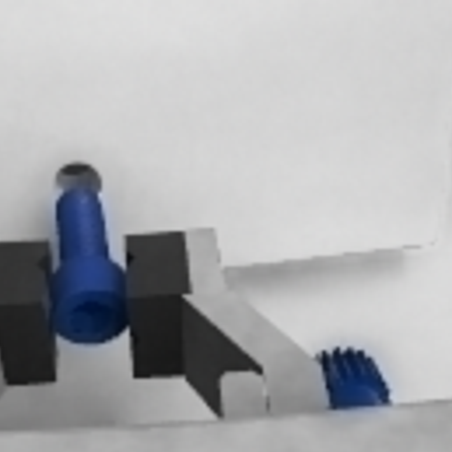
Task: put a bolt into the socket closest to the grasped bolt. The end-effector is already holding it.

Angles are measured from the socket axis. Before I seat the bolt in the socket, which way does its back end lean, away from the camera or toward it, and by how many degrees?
Away from the camera, by 12.0 degrees.
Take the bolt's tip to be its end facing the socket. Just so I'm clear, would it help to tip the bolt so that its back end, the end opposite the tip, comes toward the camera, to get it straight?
Yes
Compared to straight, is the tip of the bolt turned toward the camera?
Yes
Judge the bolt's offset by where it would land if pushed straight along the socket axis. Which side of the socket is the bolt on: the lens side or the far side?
the lens side
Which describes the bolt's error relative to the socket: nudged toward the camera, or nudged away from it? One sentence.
It's nudged toward the camera.
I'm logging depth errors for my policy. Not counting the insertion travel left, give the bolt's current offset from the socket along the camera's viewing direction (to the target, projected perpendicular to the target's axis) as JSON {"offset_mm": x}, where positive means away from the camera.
{"offset_mm": -1.6}
